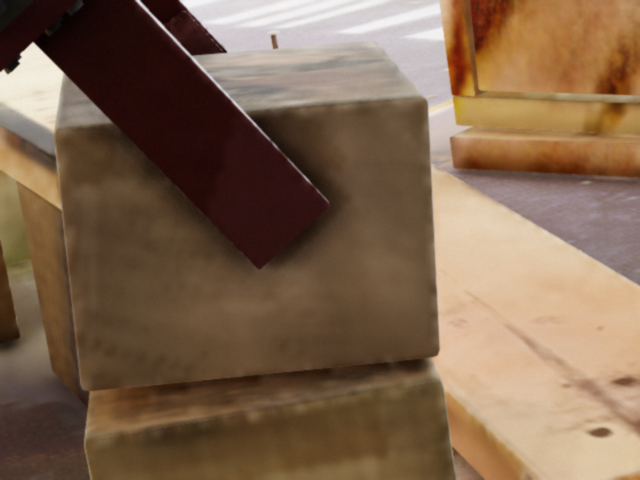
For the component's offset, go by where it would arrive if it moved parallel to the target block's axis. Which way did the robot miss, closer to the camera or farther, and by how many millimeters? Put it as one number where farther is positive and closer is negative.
+6.5 mm

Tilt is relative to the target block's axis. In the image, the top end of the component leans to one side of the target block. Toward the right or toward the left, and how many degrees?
Toward the right, 5°
